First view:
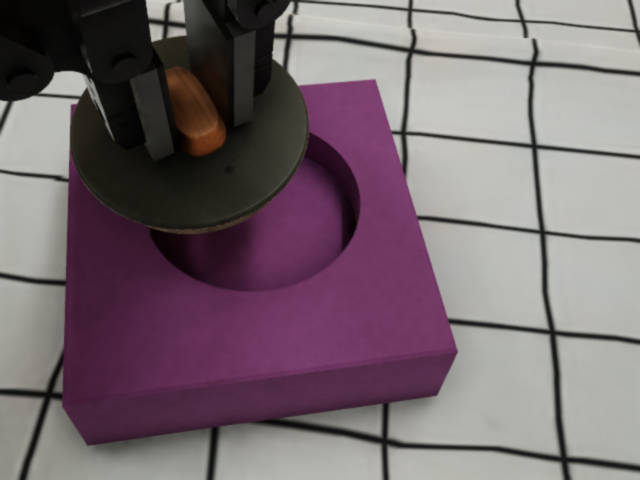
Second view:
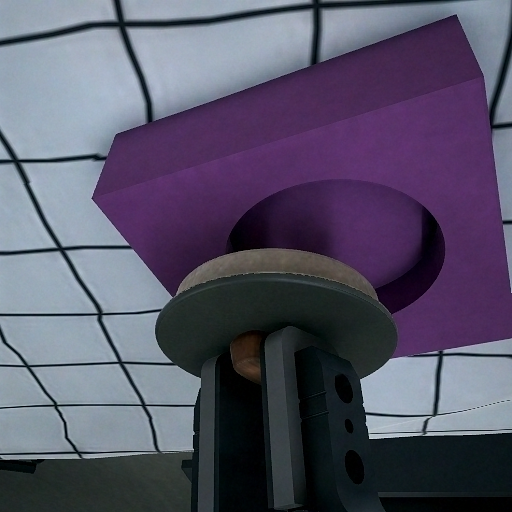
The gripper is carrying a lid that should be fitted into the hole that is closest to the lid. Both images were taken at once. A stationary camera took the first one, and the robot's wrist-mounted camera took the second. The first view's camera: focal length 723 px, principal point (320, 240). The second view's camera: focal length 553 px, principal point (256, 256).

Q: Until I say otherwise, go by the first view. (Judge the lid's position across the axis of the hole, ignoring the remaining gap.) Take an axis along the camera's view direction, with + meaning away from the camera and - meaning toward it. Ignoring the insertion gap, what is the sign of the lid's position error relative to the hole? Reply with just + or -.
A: +

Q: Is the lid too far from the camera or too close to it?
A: Too far from the camera, by 5.6 mm.
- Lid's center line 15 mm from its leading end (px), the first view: (188, 114)
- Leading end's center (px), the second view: (276, 306)
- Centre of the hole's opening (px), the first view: (253, 198)
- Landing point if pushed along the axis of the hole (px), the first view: (201, 186)

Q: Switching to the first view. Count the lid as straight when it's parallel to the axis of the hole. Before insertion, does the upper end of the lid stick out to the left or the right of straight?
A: left

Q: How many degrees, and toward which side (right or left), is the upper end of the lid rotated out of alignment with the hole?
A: 2.1° to the left

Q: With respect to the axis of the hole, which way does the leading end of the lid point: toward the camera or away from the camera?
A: Away

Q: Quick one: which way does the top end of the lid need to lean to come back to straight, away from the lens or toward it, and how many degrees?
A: Away from the lens, 6.0°
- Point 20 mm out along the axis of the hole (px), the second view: (336, 321)
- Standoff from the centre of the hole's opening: 16.1 mm
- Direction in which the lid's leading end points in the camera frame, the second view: [0.05, -0.81, 0.59]
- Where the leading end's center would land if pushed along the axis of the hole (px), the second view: (277, 261)
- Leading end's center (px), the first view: (195, 149)
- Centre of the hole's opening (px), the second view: (332, 263)
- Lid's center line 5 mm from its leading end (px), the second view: (275, 323)
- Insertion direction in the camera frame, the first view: [-0.05, 0.56, 0.83]

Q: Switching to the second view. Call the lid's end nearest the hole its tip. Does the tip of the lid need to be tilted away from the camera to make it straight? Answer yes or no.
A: yes

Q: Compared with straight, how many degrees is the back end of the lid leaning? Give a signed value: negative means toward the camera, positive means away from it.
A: +6.4°
